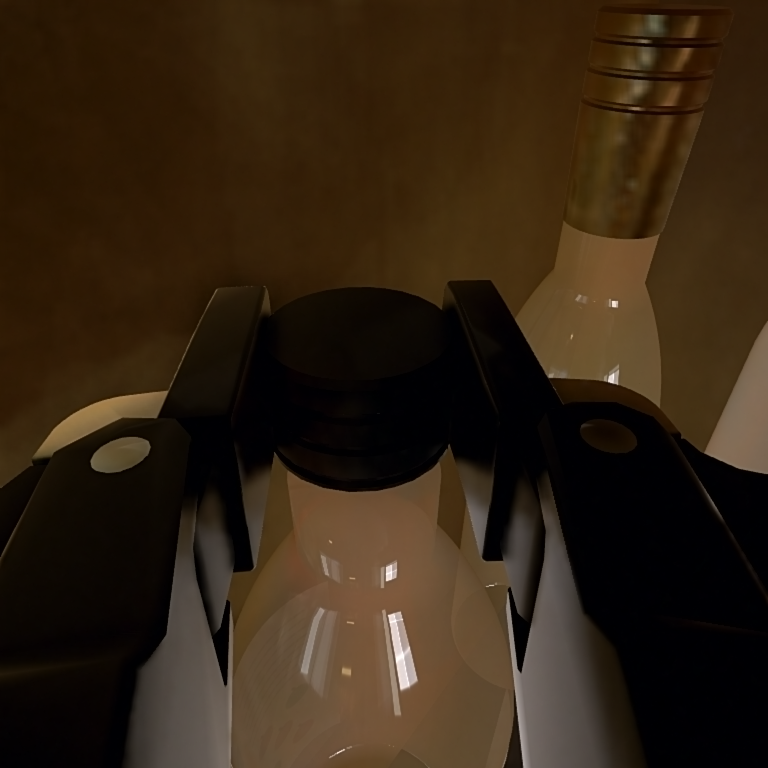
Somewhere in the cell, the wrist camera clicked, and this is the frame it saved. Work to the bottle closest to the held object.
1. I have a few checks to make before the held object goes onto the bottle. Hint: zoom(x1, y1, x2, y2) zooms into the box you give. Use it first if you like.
zoom(200, 230, 520, 550)
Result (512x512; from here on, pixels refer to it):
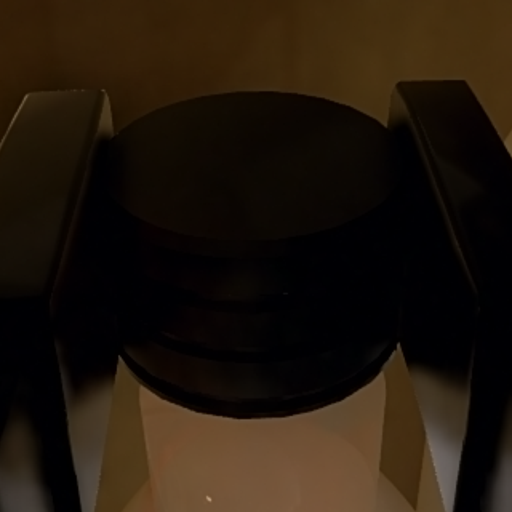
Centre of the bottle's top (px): (263, 383)
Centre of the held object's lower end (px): (258, 316)
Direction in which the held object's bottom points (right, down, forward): [0.00, 0.82, 0.57]
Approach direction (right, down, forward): [-0.01, 0.81, 0.59]
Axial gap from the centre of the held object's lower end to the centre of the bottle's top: 4.9 mm
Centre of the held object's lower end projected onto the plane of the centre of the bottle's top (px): (259, 351)
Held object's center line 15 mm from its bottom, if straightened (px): (255, 194)
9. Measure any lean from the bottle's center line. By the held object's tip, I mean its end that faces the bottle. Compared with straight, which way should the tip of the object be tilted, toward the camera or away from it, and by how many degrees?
Away from the camera, 2°
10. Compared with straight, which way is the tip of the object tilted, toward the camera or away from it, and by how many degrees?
Toward the camera, 2°
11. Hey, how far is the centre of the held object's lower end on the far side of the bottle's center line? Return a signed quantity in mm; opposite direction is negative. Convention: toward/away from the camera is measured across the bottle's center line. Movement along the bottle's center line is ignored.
+4.8
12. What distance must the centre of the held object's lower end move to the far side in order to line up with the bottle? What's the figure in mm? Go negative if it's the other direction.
-4.8
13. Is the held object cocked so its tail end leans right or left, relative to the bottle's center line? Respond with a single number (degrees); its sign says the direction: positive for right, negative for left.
0
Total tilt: 2 degrees
